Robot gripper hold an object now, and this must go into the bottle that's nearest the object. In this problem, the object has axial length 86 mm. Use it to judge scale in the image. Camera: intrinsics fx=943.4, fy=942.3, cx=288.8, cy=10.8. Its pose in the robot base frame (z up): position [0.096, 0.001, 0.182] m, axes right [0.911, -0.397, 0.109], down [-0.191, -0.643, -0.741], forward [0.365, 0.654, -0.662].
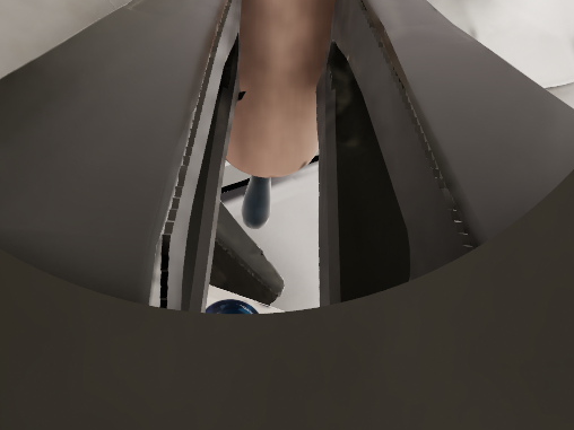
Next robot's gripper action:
Swing the object's rear end 6 degrees to the far side, pivoting on its lower end. Shift the object 1 mm left and 12 mm to the near side. Then push it straight in.
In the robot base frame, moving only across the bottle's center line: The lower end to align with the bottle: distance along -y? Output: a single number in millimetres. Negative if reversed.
+10
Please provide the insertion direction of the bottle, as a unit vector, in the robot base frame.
[0.00, 0.00, -1.00]
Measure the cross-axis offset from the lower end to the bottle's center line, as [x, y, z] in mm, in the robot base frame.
[-7.1, -10.3, 0.0]
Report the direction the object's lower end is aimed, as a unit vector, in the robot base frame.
[0.05, 0.09, -0.99]
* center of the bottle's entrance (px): (231, 327)
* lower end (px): (254, 220)
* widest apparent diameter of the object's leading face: 27 px
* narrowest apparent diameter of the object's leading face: 24 px
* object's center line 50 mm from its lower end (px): (283, 17)
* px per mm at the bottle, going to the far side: 5.7
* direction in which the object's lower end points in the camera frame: [-0.10, 0.67, 0.74]
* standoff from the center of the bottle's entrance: 12 mm
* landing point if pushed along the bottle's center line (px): (248, 262)
